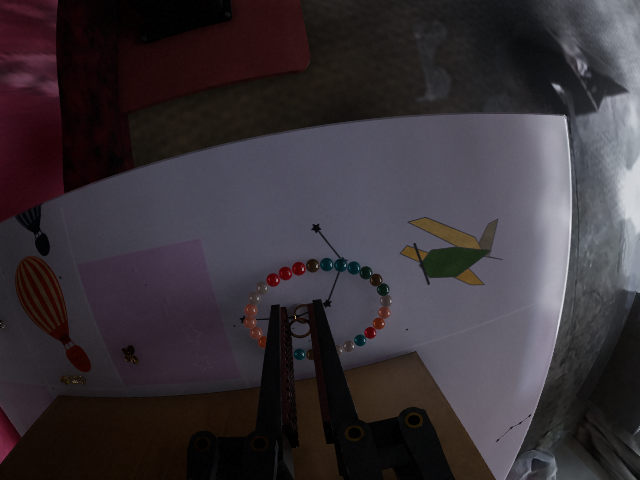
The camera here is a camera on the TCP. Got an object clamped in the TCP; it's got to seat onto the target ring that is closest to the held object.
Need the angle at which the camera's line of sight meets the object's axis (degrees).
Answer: 32

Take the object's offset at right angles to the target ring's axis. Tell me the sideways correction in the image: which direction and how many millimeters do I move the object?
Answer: Right, 3.8 mm

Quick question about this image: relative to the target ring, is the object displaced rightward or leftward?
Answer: It's displaced leftward.

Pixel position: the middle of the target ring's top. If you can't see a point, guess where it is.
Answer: (304, 315)

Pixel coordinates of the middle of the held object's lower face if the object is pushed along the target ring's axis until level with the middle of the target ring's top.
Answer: (298, 314)

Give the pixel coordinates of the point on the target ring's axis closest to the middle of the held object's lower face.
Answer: (306, 327)

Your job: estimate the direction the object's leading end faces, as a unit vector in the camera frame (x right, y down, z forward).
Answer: [-0.09, -0.27, 0.96]

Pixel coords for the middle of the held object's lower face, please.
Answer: (299, 327)
